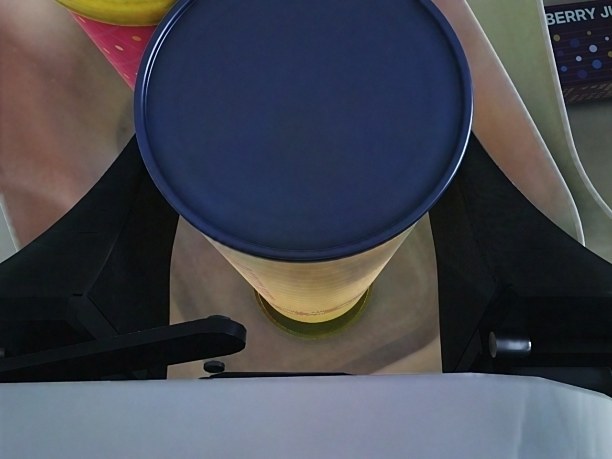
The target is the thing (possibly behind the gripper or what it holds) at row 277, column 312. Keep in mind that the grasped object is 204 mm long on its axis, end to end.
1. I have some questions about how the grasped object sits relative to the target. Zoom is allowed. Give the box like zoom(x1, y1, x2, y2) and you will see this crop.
zoom(150, 100, 470, 420)
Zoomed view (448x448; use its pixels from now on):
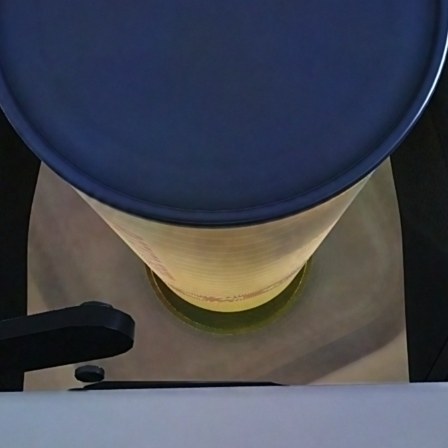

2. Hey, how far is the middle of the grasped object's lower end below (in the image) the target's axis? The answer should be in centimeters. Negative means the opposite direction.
-0.7

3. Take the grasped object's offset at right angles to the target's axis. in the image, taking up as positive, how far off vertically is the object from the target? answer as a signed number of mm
+7 mm

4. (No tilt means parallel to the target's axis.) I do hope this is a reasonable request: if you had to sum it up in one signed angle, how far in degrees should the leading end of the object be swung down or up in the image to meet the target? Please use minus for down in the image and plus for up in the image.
+2.7°

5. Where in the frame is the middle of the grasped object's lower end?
[227, 229]

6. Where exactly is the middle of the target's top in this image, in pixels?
[227, 248]

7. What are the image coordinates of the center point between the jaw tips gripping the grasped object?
[211, 34]

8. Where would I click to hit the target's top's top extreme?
[227, 164]

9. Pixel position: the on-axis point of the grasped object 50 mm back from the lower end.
[225, 205]

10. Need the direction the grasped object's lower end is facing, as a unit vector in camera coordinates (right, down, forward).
[0.02, 0.23, 0.97]

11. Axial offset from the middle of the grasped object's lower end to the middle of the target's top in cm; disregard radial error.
Can't tell exactly when looking along the axis: about 0 to 2 cm. A look from the side would help.

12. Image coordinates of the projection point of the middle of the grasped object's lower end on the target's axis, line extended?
[227, 246]

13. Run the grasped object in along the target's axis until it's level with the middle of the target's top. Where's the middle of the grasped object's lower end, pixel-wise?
[227, 231]

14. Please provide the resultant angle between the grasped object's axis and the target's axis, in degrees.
2.8 degrees
